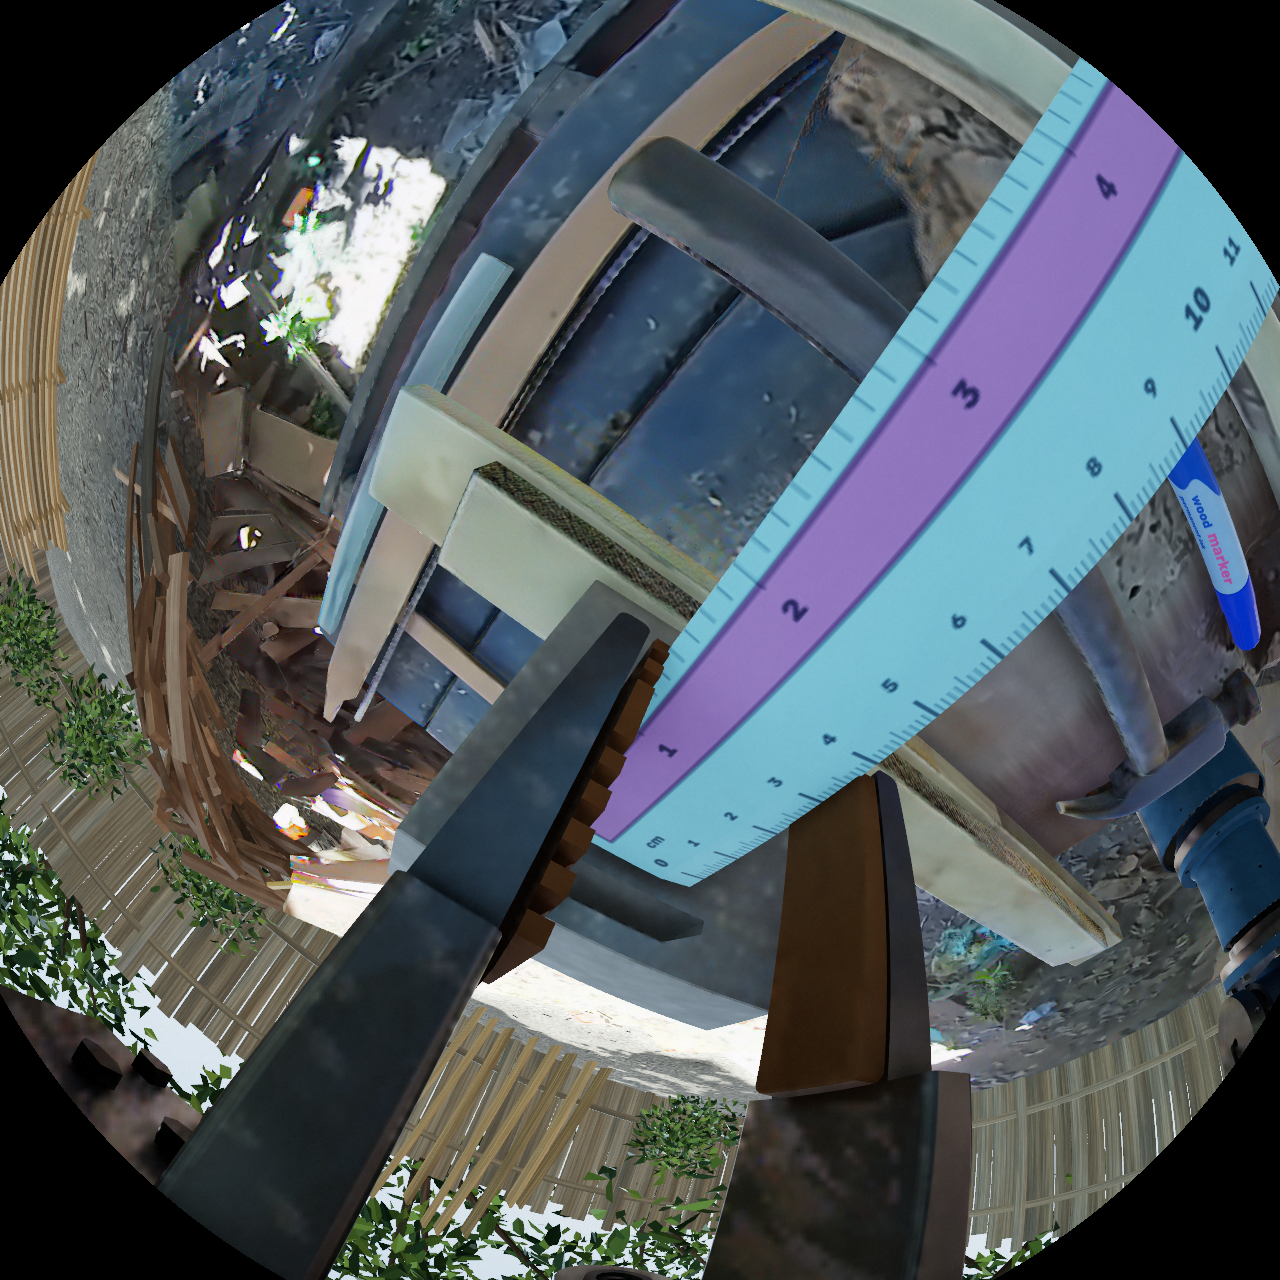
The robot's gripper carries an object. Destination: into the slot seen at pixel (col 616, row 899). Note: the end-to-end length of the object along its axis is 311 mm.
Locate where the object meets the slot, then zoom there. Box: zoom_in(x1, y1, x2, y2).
zoom_in(310, 340, 1060, 1090)
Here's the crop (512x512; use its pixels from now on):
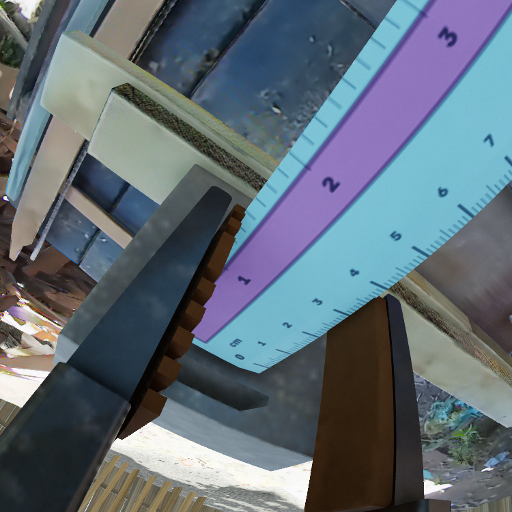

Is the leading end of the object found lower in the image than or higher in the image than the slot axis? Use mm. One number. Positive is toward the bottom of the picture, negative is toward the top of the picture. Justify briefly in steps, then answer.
Leading end at (211, 349), slot at (209, 382)
Gap along the axis ≈ 3.4 mm
Pushed straight in, it lands at (205, 355)
Its miss has a component of 23.2 px toward the top of the picture
Scale that way ≈ 3.85 px/mm
Offset = 23.2 / 3.85 = 6.0 mm
Final answer: -6.0

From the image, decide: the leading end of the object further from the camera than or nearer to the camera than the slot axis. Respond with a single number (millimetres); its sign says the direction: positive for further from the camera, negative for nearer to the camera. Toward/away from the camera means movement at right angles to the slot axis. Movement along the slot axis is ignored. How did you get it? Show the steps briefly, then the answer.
Leading end at (211, 349), slot at (209, 382)
Gap along the axis ≈ 3.4 mm
Pushed straight in, it lands at (205, 355)
Its miss has a component of 15.2 px further from the camera
Scale that way ≈ 3.18 px/mm
Offset = 15.2 / 3.18 = 4.8 mm
Final answer: 4.8

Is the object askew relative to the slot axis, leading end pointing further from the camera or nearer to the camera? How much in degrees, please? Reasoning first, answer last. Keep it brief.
If it were straight, the object would be seen about 37° from end-on
It's seen about 32° from end-on
Its rear end leans 37 - 32 = 5° nearer to the camera, so its leading end points further from the camera
Final answer: 5° further

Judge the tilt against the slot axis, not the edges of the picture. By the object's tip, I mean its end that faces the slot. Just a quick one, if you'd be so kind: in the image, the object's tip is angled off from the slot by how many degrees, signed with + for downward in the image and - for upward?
-2°

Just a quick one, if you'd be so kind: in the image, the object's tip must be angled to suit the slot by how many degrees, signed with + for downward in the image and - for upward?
+2°
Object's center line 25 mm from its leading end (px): (263, 307)
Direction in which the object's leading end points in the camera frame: [-0.44, 0.65, 0.62]
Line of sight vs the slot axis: 33°
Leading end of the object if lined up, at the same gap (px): (215, 377)
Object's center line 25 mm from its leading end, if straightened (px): (265, 299)
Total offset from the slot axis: 7.7 mm
